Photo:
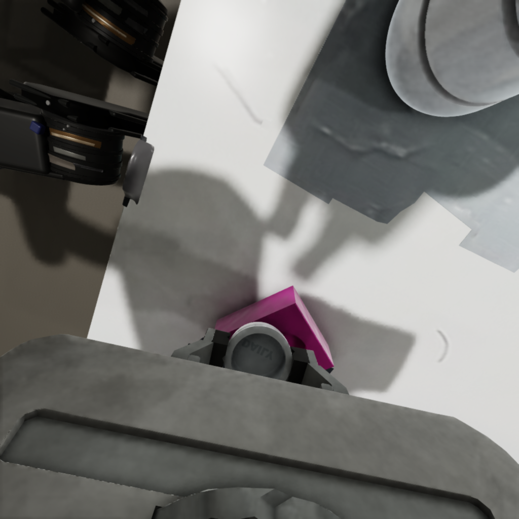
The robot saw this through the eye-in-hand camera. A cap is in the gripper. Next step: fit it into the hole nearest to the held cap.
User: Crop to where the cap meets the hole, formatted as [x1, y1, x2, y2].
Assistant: [190, 260, 360, 430]
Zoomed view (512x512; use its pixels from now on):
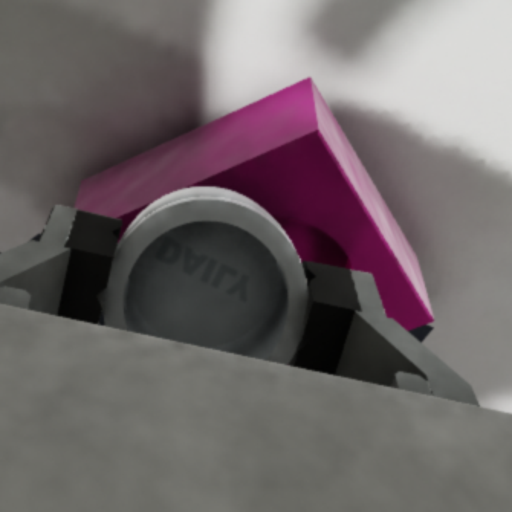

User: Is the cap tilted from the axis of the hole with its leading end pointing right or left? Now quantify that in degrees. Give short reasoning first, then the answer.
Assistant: Leading end at [203, 272]
10 mm back along its center line: [204, 288]
If it were straight, that would be at [201, 308]
The difference has a component of 3.5 px right
At about 4.86 px/mm, that's 3.5 / 4.86 = 0.7 mm
Its tail end leans asin(0.7 / 10) = 4° that way, so its leading end points left
So: Left, 4 degrees

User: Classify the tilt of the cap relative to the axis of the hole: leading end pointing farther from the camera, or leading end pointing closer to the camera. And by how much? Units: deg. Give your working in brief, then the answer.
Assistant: If it were straight, the cap would be seen about 44° from end-on
It's seen about 18° from end-on
Its tail end leans 44 - 18 = 26° closer to the camera, so its leading end points farther from the camera
So: Farther, 26 degrees

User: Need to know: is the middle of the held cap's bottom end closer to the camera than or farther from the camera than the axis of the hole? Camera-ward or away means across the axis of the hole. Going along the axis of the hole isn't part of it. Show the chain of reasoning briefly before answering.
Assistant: Leading end at [203, 272], hole at [265, 285]
Gap along the axis ≈ 14.0 mm
Pushed straight in, it lands at [205, 228]
Its miss has a component of 56.3 px closer to the camera
Scale that way ≈ 3.22 px/mm
Offset = 56.3 / 3.22 = 17.5 mm
So: Closer
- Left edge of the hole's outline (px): [177, 283]
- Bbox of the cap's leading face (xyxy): [117, 186, 288, 359]
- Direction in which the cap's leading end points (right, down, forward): [-0.04, 0.02, 1.00]
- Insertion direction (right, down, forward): [0.03, -0.43, 0.90]
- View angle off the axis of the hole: 45 degrees
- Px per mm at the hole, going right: 4.1
